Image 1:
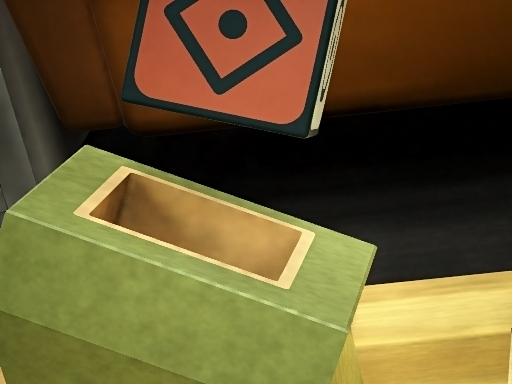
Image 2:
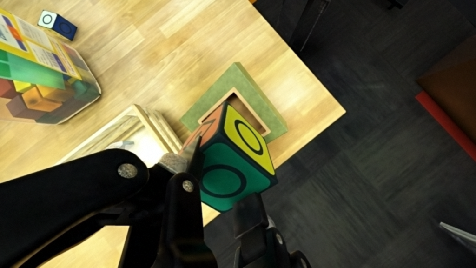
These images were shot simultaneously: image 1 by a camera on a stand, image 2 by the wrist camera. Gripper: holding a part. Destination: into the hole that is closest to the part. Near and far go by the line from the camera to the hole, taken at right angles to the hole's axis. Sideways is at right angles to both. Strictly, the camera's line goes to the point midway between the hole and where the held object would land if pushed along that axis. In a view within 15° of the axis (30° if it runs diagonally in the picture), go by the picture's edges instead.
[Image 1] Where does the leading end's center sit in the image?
(222, 119)
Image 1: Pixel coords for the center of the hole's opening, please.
(200, 223)
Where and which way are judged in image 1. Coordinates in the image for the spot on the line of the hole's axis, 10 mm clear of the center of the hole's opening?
(210, 192)
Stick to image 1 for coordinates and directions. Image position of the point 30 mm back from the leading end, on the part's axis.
(243, 17)
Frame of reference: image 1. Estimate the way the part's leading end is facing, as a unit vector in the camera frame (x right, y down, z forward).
[-0.20, 0.98, 0.06]
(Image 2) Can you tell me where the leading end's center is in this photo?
(226, 137)
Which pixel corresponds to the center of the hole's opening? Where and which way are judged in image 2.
(232, 126)
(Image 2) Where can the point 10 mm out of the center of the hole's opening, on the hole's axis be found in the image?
(230, 129)
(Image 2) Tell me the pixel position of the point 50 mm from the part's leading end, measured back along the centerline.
(222, 177)
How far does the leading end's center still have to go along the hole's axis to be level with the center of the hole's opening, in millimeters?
31.9 mm
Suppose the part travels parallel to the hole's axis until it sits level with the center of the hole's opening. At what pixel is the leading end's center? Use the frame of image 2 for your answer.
(234, 124)
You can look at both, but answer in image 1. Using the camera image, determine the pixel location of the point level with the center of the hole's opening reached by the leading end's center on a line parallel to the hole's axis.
(190, 220)
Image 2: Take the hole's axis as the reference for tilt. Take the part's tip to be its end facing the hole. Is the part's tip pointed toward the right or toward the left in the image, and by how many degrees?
Toward the left, 12.8°
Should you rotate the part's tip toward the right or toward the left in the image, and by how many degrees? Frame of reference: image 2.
Toward the right, 12.8°
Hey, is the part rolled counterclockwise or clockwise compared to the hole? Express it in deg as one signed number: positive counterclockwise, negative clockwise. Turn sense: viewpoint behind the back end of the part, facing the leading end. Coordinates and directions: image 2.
1.0
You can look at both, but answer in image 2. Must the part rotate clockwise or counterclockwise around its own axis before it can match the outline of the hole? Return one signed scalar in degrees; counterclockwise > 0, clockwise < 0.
-1.0
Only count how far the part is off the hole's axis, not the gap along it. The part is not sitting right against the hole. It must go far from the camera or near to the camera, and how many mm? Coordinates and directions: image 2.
Far from the camera, by 2.9 mm.
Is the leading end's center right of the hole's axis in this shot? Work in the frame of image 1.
No
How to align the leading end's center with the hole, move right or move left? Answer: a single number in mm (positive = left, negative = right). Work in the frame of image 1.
-3.1
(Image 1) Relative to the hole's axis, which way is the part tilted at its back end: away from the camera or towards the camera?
Away
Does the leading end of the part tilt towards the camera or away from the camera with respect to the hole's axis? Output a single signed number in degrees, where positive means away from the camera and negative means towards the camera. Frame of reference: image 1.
-11.7
